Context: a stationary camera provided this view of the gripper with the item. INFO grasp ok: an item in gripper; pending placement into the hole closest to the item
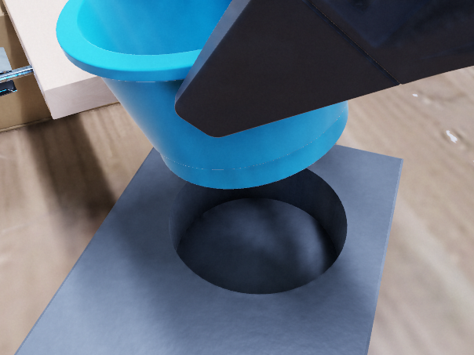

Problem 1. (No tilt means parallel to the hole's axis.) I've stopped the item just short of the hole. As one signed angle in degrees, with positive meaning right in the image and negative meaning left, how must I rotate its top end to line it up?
13°
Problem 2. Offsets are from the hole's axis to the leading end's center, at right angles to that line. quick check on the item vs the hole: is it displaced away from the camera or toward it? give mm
toward the camera, 5.8 mm
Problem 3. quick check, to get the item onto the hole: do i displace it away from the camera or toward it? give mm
away from the camera, 5.8 mm
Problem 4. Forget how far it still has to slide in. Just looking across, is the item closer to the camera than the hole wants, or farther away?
closer
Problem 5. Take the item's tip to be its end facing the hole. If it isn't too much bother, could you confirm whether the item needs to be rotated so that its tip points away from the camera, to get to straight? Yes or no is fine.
Yes
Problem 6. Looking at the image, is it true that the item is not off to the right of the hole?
Yes
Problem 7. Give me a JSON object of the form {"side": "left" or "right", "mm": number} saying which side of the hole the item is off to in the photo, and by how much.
{"side": "left", "mm": 2.8}
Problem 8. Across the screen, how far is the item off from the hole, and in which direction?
2.8 mm to the left
